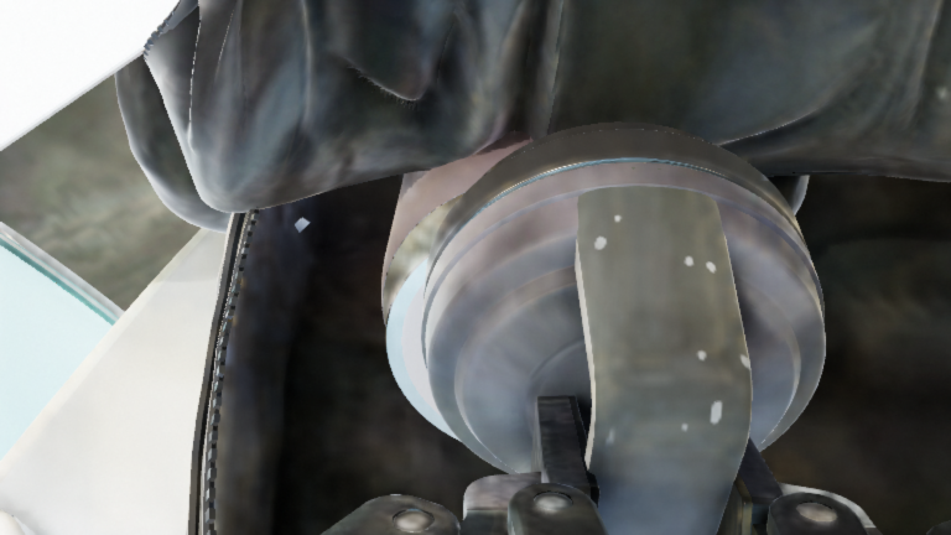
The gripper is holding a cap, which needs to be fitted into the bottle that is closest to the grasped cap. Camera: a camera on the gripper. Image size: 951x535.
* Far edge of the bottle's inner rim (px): [552, 451]
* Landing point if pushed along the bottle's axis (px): [606, 241]
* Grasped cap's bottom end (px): [608, 261]
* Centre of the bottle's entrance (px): [545, 351]
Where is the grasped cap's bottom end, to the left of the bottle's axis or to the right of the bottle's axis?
Right
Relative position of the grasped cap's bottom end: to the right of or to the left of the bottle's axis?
Right
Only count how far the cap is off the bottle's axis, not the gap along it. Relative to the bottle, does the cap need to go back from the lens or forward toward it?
Back from the lens, 32 mm.
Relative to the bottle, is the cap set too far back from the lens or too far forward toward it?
Too far forward toward the lens, 32 mm.
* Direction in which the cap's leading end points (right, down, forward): [0.02, -0.65, 0.76]
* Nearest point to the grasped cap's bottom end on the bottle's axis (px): [546, 373]
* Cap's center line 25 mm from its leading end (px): [619, 345]
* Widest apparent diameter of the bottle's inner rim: 292 px
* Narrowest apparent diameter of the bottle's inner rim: 219 px
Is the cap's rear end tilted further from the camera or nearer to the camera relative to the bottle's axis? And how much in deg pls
4° further
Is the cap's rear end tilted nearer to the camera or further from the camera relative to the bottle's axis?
Further
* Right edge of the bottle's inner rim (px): [695, 346]
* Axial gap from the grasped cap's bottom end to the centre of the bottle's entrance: 8 mm
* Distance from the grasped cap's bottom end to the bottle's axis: 35 mm
